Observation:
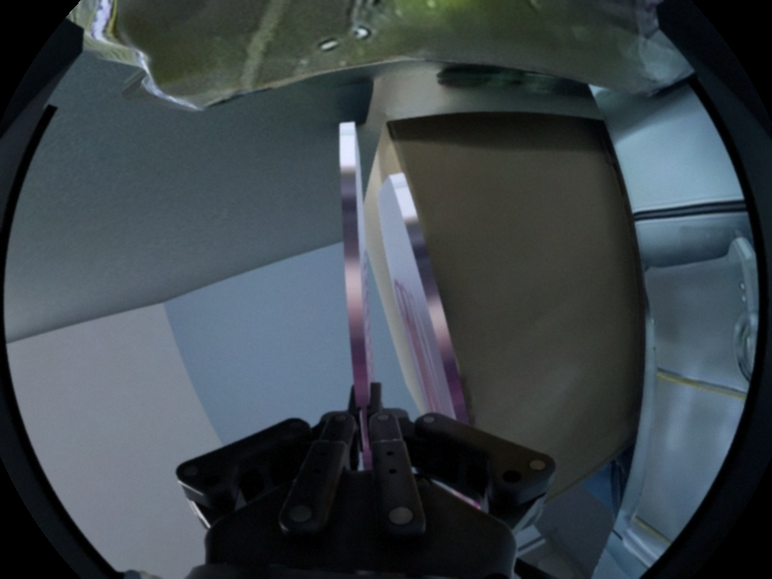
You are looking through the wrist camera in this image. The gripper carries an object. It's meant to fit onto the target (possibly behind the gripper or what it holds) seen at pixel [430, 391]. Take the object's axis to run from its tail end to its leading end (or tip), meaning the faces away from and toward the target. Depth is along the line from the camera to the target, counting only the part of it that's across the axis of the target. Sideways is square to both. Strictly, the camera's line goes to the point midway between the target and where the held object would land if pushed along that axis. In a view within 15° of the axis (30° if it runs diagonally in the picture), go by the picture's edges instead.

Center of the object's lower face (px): (372, 380)
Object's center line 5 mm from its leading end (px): (364, 380)
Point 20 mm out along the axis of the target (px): (405, 400)
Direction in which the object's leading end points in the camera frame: [1.00, -0.06, 0.03]
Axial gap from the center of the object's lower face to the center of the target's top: 38.1 mm
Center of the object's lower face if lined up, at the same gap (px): (382, 407)
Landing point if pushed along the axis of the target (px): (426, 363)
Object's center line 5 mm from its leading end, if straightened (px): (365, 382)
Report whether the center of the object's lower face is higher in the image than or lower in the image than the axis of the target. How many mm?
20.4 mm higher
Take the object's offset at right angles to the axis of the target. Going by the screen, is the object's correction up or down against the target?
The correction is down on the screen.
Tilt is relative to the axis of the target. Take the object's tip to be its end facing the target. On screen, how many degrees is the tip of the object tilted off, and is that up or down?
14°, down
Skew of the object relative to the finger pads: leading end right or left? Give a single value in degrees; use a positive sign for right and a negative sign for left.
89
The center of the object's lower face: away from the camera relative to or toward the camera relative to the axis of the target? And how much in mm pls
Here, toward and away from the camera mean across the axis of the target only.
Unclear from this view: probably between 33.0 mm toward and 11.0 mm toward. A closer look or another angle would help.
